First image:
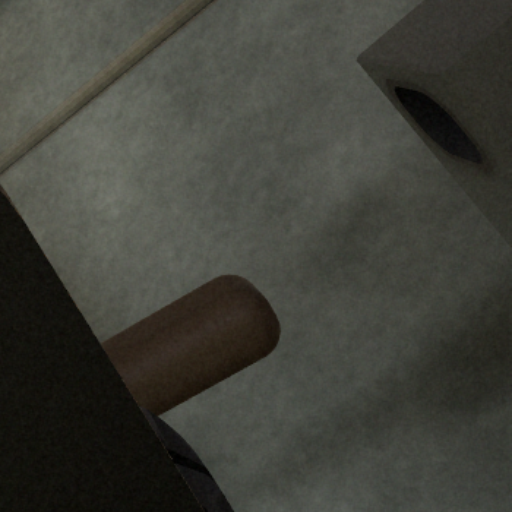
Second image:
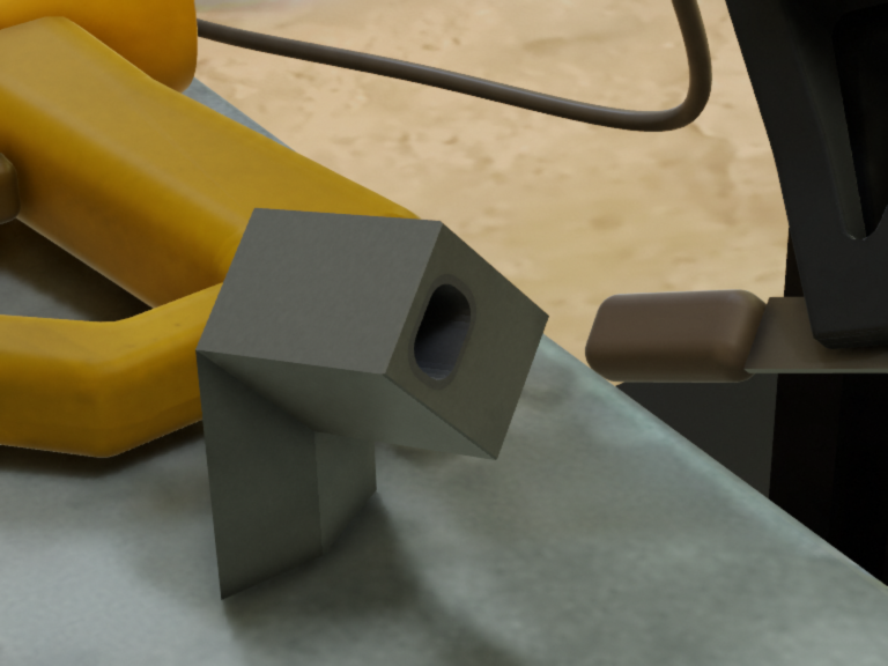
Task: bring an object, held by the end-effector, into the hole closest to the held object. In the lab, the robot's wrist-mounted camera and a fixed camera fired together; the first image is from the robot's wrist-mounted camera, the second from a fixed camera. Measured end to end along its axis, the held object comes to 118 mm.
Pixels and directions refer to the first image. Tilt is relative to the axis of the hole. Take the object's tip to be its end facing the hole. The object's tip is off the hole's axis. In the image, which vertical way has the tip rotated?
Down
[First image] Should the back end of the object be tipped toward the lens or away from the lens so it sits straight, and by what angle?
Away from the lens, 5°
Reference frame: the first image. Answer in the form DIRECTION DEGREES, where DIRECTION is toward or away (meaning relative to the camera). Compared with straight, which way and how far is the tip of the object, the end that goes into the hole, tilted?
away 5
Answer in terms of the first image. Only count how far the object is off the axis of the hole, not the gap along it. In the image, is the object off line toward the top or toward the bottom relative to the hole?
Toward the bottom
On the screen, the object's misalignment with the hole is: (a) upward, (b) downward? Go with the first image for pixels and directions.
(b) downward
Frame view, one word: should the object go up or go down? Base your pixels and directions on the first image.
up
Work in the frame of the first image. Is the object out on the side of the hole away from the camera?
No
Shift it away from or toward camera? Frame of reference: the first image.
Away
